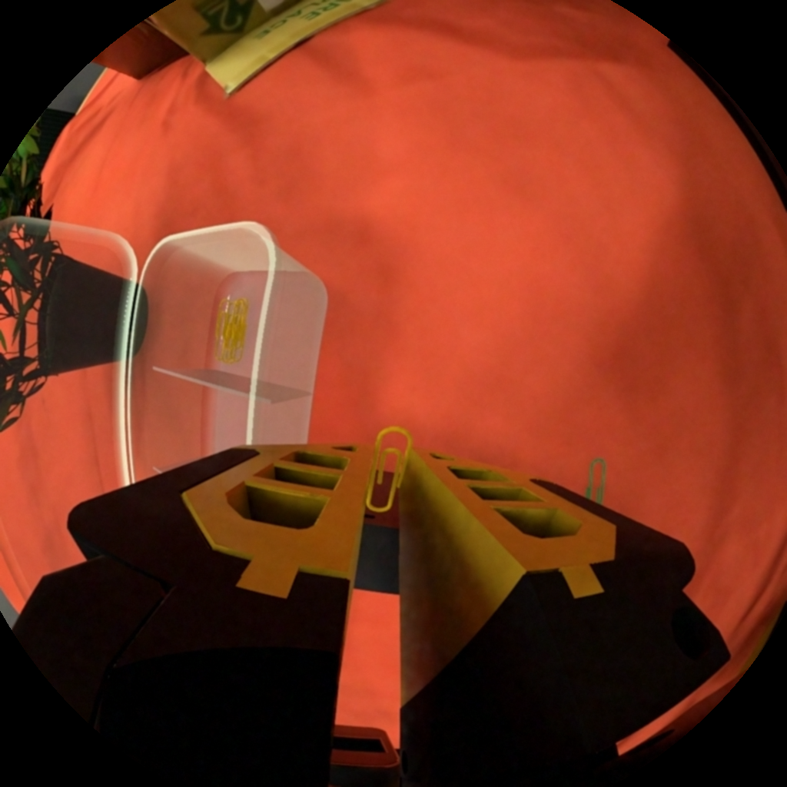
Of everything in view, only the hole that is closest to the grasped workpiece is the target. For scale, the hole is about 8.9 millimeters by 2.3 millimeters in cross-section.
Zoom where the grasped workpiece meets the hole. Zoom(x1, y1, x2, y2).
zoom(310, 410, 430, 530)
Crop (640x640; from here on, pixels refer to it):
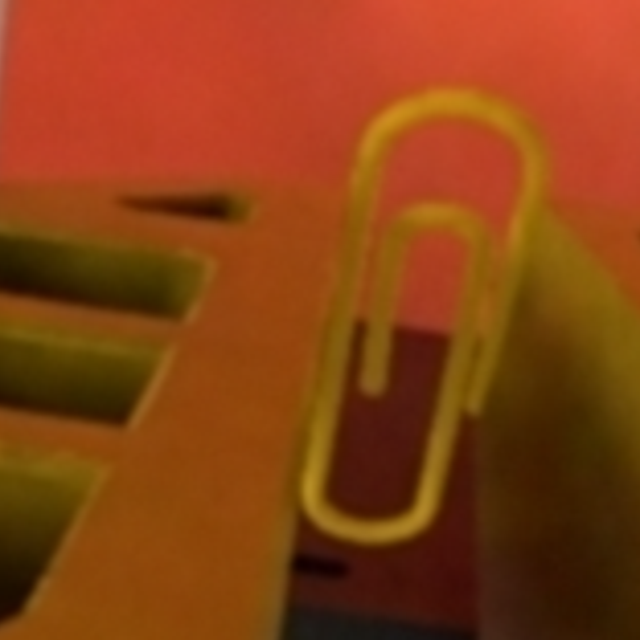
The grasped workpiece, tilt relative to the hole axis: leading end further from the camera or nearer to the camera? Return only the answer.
Further
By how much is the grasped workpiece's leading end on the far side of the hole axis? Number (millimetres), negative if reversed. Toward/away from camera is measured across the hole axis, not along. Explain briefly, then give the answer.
Leading end at (362, 537), hole at (277, 559)
Gap along the axis ≈ 2.6 mm
Pushed straight in, it lands at (356, 574)
Its miss has a component of 2.2 px nearer to the camera
Scale that way ≈ 8.17 px/mm
Offset = 2.2 / 8.17 = 0.3 mm
So: -0.3
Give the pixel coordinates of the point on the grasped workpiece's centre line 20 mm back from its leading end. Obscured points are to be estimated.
(405, 314)
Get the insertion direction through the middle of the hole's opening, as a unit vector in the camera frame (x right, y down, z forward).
[-0.16, 0.98, 0.12]
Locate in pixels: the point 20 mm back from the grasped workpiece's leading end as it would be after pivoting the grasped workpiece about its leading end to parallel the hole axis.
(415, 224)
